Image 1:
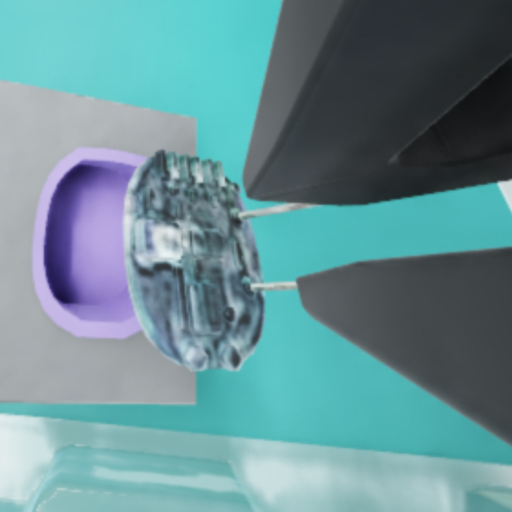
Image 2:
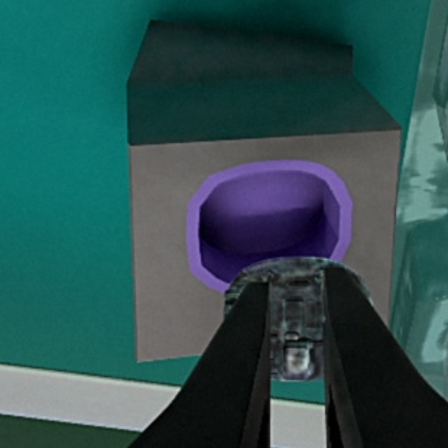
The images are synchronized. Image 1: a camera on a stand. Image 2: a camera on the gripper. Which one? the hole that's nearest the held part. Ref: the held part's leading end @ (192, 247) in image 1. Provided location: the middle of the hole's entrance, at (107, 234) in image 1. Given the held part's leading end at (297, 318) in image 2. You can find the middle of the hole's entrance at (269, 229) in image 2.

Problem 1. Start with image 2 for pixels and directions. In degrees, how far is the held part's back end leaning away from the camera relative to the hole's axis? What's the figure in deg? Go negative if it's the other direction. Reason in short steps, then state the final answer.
Leading end at (297, 318)
20 mm back along its center line: (298, 389)
If it were straight, that would be at (328, 405)
The difference has a component of 23.7 px closer to the camera
At about 5.91 px/mm, that's 23.7 / 5.91 = 4.0 mm
Its back end leans asin(4.0 / 20) = 12° that way, so its leading end points farther from the camera
Final answer: -12
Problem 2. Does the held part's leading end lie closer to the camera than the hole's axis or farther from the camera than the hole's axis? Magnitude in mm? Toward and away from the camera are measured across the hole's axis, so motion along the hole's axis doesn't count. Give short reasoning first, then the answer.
Image 2: leading end at (297, 318), hole at (269, 229)
Image 1: leading end at (192, 247), hole at (107, 234)
Let g be the gap along the axis, d the offset away from image 2's camera, and s the offset to the right in image 2
s ≈ -0.8 mm
In image 2 it looks 14.7 mm out along the axis: 0.51 g + 0.86 d = 14.7
In image 1 it looks 10.9 mm out along the axis: 0.37 g - 0.84 d + 0.39 s = 10.9
Solving: g = 29.5 mm, d = -0.4 mm
Final answer: closer, 0.4 mm
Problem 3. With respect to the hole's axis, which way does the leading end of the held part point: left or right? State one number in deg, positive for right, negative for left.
9
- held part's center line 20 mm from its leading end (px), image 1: (341, 224)
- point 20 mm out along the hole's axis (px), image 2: (290, 286)
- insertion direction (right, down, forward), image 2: [-0.21, -0.26, 0.94]
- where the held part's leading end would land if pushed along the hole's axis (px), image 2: (265, 229)
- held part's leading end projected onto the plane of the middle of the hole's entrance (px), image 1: (108, 230)
